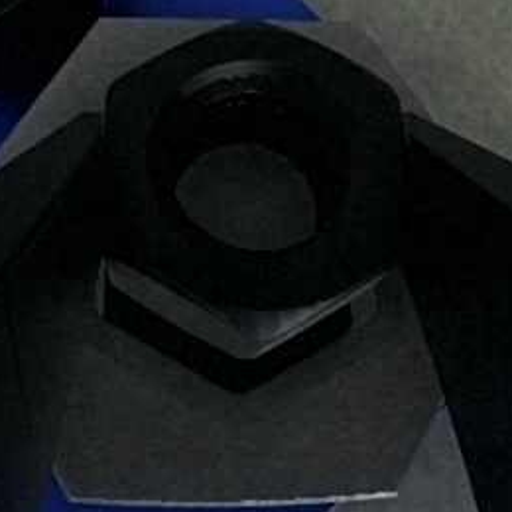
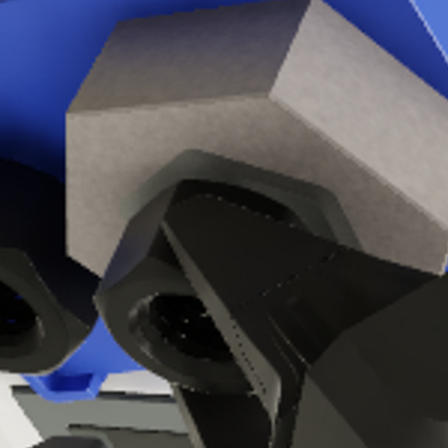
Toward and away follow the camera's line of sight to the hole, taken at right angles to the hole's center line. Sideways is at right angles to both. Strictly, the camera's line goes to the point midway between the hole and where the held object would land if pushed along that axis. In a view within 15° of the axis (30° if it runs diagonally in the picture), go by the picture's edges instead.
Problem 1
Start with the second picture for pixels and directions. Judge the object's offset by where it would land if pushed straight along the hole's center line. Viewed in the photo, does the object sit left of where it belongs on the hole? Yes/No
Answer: Yes
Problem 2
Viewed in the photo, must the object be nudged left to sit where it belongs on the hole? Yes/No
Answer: No
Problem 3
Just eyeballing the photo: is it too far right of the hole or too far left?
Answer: It's too far left.
